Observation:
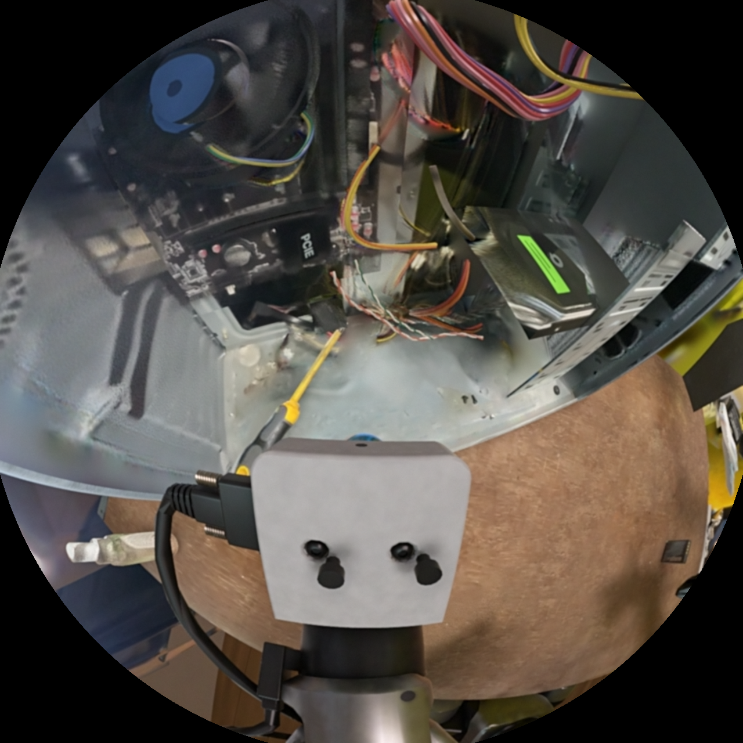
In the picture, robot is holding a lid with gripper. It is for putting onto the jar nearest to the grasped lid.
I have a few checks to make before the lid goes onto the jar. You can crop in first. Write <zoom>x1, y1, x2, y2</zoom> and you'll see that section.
<zoom>320, 410, 430, 520</zoom>
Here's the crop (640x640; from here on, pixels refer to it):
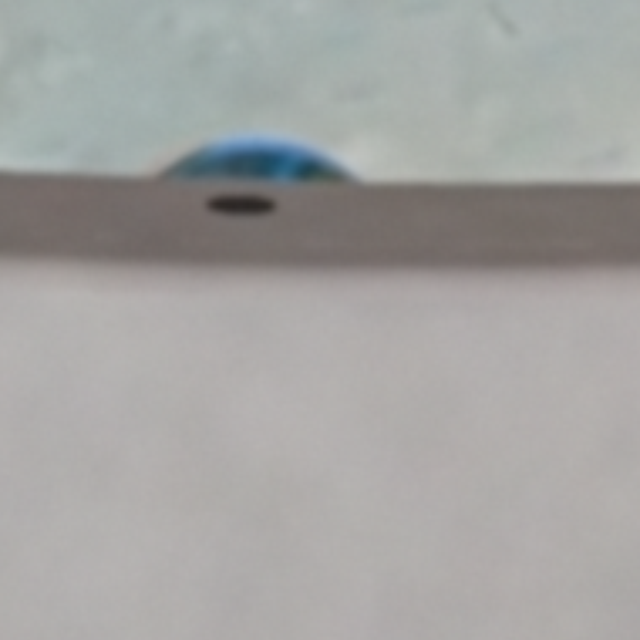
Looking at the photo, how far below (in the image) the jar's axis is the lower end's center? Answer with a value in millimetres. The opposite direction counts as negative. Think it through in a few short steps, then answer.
Lower end at (256, 285), jar at (217, 238)
Gap along the axis ≈ 28.9 mm
Pushed straight on, it lands at (257, 308)
Its miss has a component of 69.7 px toward the bottom of the picture
Scale that way ≈ 7.57 px/mm
Offset = 69.7 / 7.57 = 9.2 mm
Answer: 9.2
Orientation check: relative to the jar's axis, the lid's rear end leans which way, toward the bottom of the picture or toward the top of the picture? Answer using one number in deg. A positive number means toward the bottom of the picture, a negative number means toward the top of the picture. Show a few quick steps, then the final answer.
Lower end at (256, 285)
10 mm back along its center line: (257, 302)
If it were straight, that would be at (255, 275)
The difference has a component of 26.2 px toward the bottom of the picture
At about 9.4 px/mm, that's 26.2 / 9.4 = 2.8 mm
Its rear end leans asin(2.8 / 10) = 16° that way, so its lower end points toward the top of the picture
Answer: 16
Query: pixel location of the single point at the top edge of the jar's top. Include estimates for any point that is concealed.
(218, 137)
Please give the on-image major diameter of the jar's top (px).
209
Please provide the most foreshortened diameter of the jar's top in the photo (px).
201
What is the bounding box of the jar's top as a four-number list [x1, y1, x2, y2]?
[114, 138, 320, 340]
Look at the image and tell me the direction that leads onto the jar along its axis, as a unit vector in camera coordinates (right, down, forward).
[-0.02, 0.42, 0.91]
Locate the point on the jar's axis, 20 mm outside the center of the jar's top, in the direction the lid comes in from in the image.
(211, 215)
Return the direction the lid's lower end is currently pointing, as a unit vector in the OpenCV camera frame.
[-0.04, 0.15, 0.99]
